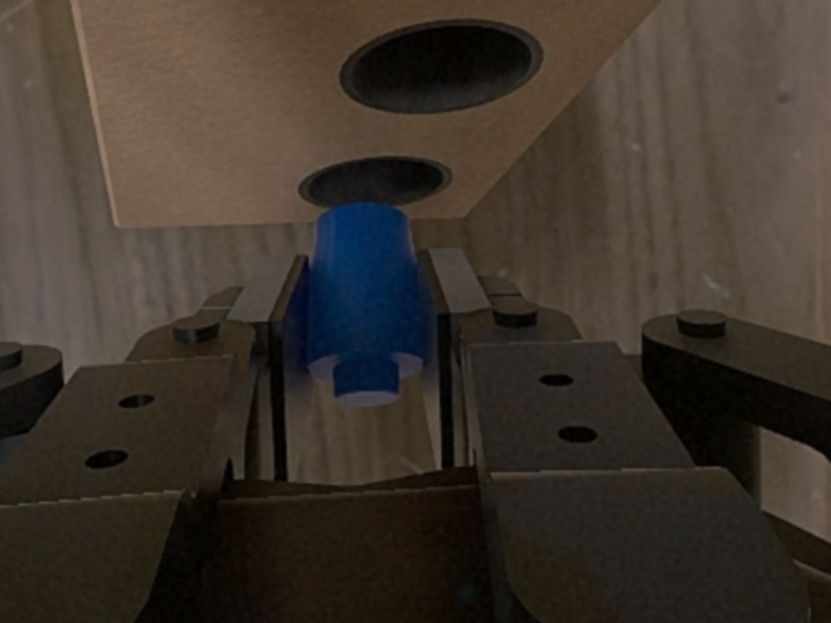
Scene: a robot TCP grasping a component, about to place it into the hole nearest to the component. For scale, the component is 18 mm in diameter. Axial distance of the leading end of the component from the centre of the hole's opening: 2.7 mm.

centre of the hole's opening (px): (376, 185)
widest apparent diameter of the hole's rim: 137 px
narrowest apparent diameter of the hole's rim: 46 px
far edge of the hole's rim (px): (377, 206)
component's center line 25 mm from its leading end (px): (366, 376)
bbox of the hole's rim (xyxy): [307, 159, 444, 207]
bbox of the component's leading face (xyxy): [315, 201, 409, 241]
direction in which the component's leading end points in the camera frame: [-0.06, -0.85, 0.52]
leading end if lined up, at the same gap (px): (377, 201)
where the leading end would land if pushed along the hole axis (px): (361, 206)
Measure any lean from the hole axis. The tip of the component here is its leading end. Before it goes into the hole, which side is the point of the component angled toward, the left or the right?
It's angled toward the right.
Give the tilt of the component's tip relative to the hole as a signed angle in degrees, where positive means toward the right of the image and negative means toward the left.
+3°
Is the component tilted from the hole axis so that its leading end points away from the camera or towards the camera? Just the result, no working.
away
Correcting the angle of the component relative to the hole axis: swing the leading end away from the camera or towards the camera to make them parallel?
towards
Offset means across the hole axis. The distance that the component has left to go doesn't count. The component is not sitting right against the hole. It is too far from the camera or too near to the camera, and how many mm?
Too far from the camera, by 9.7 mm.
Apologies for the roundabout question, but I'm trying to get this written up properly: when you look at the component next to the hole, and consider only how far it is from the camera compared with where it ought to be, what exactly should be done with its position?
Move it closer to the camera
